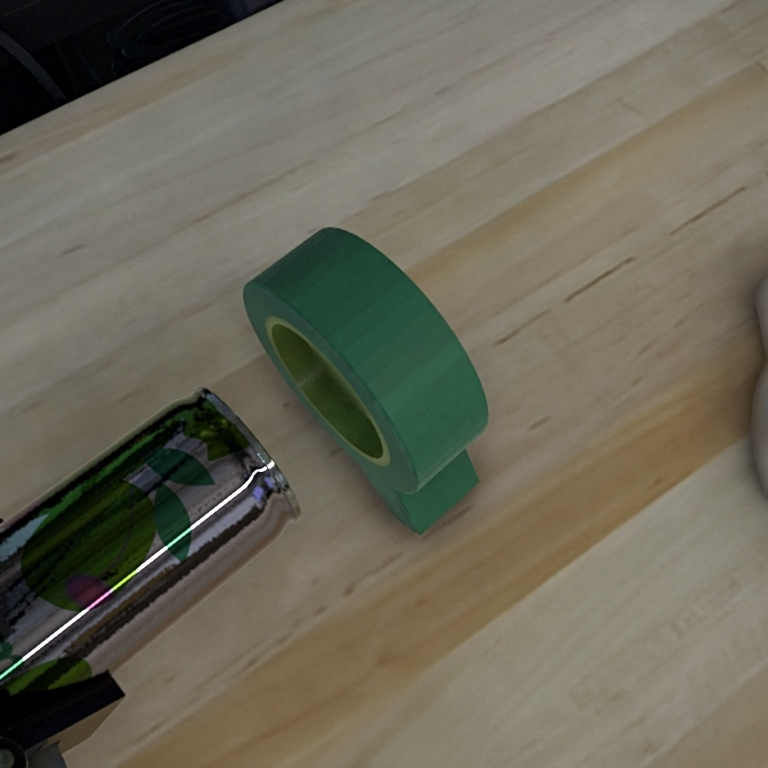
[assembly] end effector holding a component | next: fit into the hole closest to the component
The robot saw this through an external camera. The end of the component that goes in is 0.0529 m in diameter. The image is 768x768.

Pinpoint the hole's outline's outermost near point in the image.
[342, 379]

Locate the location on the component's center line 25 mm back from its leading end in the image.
[183, 503]

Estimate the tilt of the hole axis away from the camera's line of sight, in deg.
77

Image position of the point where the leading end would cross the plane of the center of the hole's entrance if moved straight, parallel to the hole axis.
[324, 391]

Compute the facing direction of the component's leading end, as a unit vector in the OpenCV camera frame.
[0.74, -0.58, 0.33]

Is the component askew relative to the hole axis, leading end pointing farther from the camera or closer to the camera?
Farther

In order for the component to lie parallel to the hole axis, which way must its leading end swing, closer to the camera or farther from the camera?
Closer

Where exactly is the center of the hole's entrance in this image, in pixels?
[326, 392]

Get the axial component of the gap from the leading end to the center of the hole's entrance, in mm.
30.8

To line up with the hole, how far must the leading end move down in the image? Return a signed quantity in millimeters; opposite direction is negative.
0.7

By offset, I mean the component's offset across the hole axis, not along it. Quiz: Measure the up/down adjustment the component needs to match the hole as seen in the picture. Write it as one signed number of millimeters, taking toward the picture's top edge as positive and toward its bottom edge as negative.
-0.7 mm

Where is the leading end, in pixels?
[249, 452]

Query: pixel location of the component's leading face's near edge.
[260, 442]

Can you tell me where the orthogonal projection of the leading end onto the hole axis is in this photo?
[250, 453]

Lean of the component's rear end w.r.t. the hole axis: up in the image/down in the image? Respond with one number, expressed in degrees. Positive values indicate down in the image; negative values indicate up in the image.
-1

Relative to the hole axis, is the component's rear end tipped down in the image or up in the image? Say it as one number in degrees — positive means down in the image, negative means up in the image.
-1
